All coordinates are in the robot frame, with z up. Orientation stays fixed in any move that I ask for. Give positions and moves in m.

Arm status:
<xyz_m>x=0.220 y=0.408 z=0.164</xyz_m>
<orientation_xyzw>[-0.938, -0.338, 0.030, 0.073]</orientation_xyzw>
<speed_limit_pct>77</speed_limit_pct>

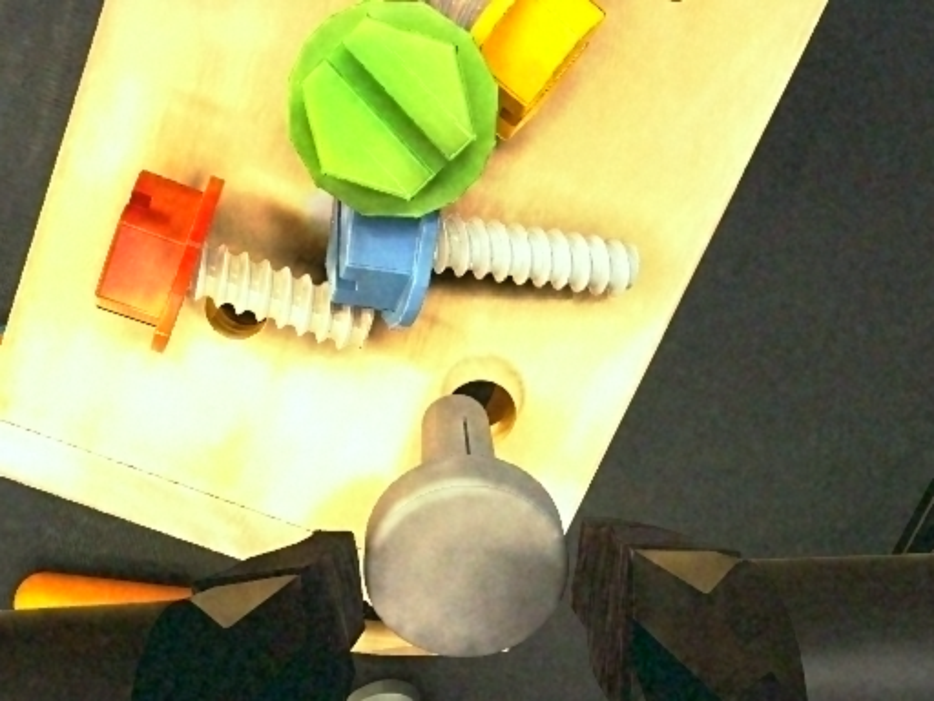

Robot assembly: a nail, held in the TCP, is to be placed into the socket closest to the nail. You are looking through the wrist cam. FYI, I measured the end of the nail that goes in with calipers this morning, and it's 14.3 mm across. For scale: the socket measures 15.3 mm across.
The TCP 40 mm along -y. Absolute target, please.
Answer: x=0.220 y=0.368 z=0.164
